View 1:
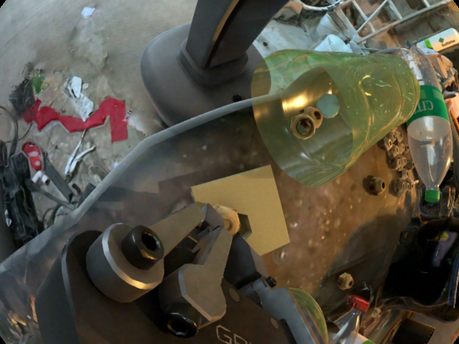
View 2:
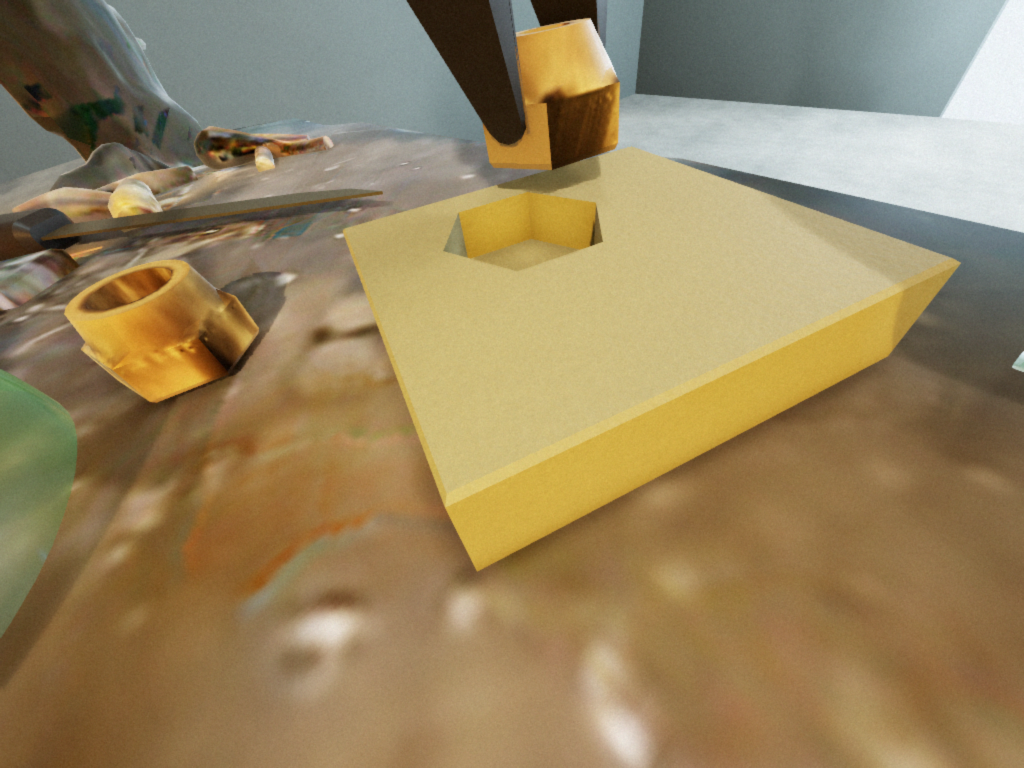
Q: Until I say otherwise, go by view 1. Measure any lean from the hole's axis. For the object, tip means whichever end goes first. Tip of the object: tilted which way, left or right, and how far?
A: 2° to the right

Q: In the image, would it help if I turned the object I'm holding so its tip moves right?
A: No

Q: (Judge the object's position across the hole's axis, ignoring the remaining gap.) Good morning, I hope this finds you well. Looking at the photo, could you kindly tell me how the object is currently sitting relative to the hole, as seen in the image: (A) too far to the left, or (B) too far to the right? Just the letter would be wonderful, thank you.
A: A

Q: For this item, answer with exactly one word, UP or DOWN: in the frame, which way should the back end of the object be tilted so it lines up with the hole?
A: UP

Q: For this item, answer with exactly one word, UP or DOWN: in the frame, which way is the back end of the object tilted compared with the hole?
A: DOWN

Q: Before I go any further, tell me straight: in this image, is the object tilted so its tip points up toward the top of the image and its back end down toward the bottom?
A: Yes

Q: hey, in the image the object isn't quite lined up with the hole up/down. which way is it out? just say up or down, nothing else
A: up

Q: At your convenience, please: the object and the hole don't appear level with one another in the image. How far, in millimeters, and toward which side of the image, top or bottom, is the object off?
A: Toward the top, 9.2 mm

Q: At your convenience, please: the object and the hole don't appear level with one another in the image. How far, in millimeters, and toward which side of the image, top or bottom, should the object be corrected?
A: Toward the bottom, 9.2 mm
